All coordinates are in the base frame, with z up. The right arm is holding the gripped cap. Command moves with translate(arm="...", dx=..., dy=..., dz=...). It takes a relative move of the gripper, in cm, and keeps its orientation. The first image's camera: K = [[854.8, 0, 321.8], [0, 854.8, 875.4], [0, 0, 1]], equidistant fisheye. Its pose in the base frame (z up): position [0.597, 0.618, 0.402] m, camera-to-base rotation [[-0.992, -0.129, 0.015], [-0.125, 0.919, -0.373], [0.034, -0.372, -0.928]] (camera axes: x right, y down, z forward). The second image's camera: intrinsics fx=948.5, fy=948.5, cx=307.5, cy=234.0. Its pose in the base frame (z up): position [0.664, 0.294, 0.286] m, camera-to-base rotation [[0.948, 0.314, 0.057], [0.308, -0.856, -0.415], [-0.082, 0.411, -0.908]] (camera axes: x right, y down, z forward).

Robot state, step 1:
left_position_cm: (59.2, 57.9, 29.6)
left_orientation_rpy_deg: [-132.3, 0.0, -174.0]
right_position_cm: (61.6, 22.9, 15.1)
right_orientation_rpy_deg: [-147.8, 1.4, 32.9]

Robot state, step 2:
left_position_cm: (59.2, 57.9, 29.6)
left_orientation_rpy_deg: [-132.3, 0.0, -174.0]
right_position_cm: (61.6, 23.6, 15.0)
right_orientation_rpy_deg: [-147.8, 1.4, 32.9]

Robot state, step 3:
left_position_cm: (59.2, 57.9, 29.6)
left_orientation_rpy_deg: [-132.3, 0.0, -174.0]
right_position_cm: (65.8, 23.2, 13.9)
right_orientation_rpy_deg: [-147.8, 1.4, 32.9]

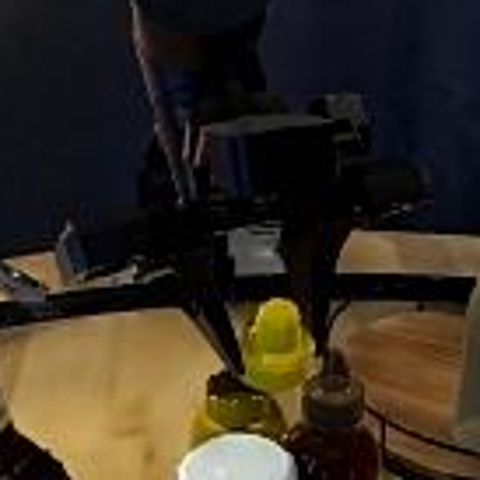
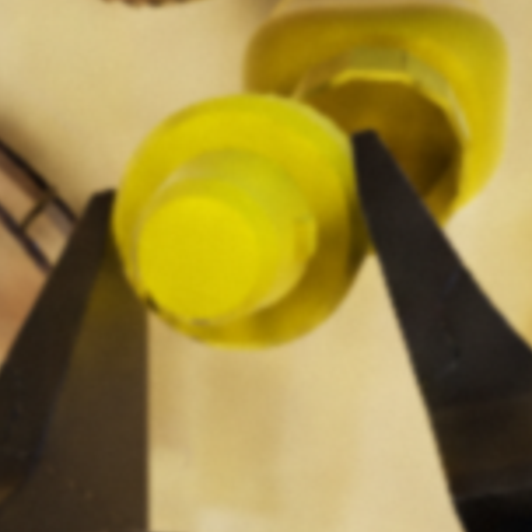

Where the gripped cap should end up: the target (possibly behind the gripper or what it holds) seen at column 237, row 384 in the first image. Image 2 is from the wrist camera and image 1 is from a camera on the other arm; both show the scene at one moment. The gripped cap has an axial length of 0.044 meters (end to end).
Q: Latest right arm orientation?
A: [-147.8, 1.4, 32.9]
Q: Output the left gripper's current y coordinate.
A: 57.9 cm
